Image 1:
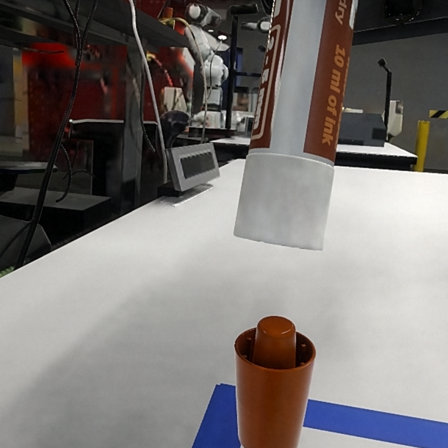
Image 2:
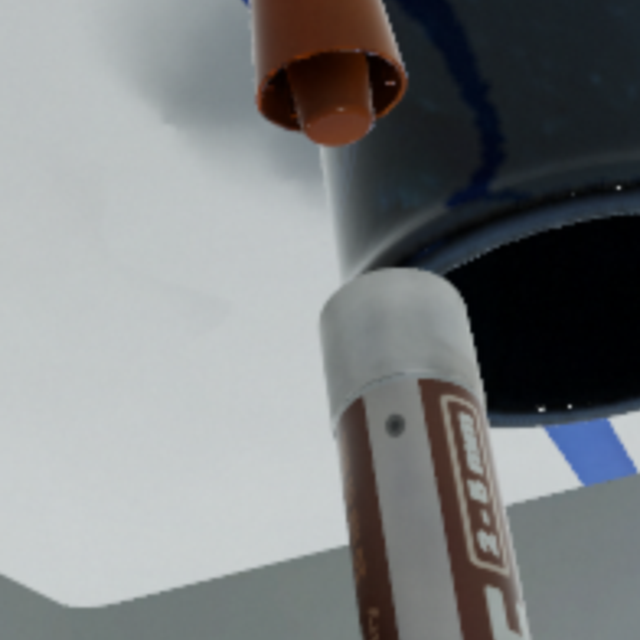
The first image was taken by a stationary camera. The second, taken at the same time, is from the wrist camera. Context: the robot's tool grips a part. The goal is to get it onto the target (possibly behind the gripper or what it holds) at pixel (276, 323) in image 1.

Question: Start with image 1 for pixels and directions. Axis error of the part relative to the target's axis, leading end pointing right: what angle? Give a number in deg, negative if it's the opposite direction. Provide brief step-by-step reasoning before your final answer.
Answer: Leading end at (277, 243)
30 mm back along its center line: (300, 97)
If it were straight, that would be at (288, 88)
The difference has a component of 13.4 px right
At about 5.13 px/mm, that's 13.4 / 5.13 = 2.6 mm
Its rear end leans asin(2.6 / 30) = 5° that way, so its leading end points left
=> -5
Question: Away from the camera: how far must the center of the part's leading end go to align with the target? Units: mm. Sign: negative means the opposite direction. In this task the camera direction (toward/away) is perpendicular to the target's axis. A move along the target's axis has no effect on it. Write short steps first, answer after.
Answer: Image 1: leading end at (277, 243), target at (276, 323)
Image 2: leading end at (391, 318), target at (338, 129)
Let g be the gap along the axis, d the offset away from image 1's camera, and s the offset to the right in image 1
s ≈ -1.0 mm
In image 1 it looks 14.9 mm out along the axis: 0.88 g + 0.47 d = 14.9
In image 2 it looks 23.4 mm out along the axis: 0.84 g - 0.51 d - 0.18 s = 23.4
Solving: g = 21.9 mm, d = -9.4 mm
=> 9.4
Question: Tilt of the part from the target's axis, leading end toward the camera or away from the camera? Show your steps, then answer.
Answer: If it were straight, the part would be seen about 72° from end-on
It's seen about 88° from end-on
Its rear end leans 88 - 72 = 16° away from the camera, so its leading end points toward the camera
=> toward
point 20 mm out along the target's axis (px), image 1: (282, 238)
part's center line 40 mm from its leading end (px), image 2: (438, 596)
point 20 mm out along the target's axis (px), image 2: (365, 272)
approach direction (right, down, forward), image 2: [-0.11, -0.96, 0.28]
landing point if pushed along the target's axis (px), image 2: (363, 165)
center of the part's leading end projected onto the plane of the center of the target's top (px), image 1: (270, 345)
